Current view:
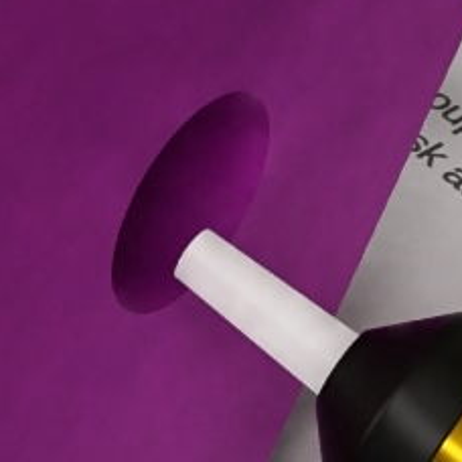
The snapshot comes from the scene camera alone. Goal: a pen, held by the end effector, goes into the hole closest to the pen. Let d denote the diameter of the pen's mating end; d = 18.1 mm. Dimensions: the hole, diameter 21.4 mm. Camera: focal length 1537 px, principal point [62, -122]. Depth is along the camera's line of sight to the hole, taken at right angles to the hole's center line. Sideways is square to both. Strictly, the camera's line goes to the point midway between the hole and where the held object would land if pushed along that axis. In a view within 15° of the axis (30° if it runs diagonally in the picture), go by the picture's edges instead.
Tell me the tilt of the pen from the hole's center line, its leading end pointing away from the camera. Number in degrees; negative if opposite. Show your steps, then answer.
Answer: If it were straight, the pen would be seen about 66° from end-on
It's seen about 75° from end-on
Its tail end leans 75 - 66 = 9° away from the camera, so its leading end points towards the camera
Final answer: -9

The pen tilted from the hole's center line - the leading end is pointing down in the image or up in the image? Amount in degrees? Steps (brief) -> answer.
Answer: Leading end at [192, 253]
20 mm back along its center line: [394, 408]
If it were straight, that would be at [397, 387]
The difference has a component of 20.0 px down in the image
At about 13.23 px/mm, that's 20.0 / 13.23 = 1.5 mm
Its tail end leans asin(1.5 / 20) = 4° that way, so its leading end points up in the image
Final answer: Up, 4 degrees

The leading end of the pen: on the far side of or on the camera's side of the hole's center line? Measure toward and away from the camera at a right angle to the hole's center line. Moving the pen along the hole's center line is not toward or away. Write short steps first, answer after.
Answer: Leading end at [192, 253], hole at [194, 203]
Gap along the axis ≈ 3.1 mm
Pushed straight in, it lands at [164, 234]
Its miss has a component of 9.6 px towards the camera
Scale that way ≈ 5.08 px/mm
Offset = 9.6 / 5.08 = 1.9 mm
Final answer: Camera's side

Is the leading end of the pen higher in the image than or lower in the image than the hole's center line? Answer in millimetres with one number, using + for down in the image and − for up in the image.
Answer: 3.6
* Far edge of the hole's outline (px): [236, 231]
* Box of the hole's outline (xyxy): [112, 91, 269, 314]
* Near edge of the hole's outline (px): [146, 171]
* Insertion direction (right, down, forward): [-0.73, -0.37, 0.57]
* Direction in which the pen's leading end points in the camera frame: [-0.75, -0.49, 0.45]
